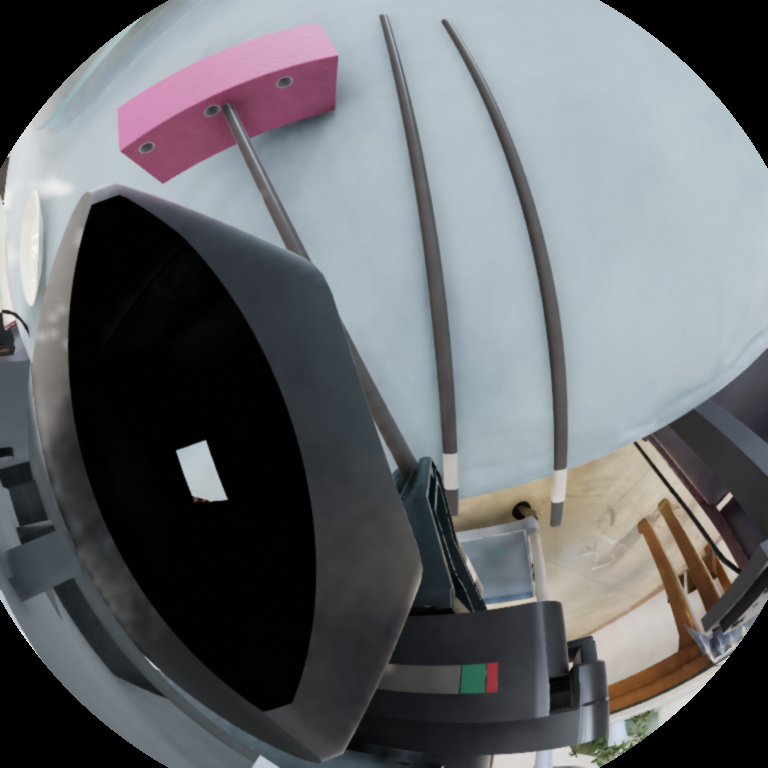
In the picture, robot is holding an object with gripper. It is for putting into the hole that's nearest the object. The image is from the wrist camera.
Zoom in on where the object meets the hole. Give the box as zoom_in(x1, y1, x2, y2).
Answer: zoom_in(170, 60, 270, 160)
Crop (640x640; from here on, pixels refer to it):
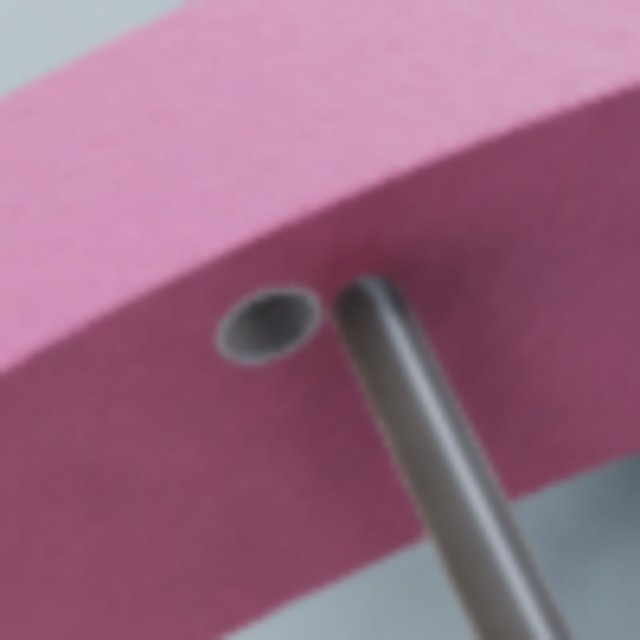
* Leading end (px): (360, 291)
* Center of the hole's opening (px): (269, 325)
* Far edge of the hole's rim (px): (278, 352)
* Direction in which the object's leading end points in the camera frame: [-0.43, -0.85, -0.32]
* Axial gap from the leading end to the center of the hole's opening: 1 mm
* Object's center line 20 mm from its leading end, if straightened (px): (428, 509)
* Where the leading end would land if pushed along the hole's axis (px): (358, 284)
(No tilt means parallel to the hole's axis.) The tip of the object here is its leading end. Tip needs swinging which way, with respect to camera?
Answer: Away from the camera.
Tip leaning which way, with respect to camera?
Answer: Toward the camera.
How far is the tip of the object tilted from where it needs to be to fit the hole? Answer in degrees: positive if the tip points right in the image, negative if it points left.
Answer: -5°
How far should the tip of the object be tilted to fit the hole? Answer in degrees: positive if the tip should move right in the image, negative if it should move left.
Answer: +5°
